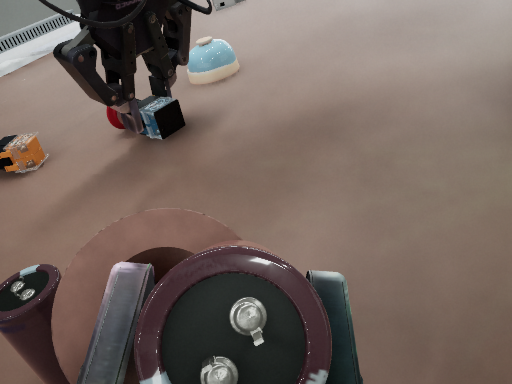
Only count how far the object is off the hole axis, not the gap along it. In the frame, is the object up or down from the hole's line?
It's down from the line in the frame.
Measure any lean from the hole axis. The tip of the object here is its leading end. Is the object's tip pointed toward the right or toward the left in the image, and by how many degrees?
Toward the right, 2°
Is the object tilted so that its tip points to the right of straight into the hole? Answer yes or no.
yes
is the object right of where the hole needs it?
yes
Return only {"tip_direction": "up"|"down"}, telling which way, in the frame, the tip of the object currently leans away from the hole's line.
{"tip_direction": "up"}
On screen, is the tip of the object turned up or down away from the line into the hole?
up
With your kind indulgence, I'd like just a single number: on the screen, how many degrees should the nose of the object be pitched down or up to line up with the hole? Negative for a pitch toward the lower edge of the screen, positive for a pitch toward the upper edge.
-23°
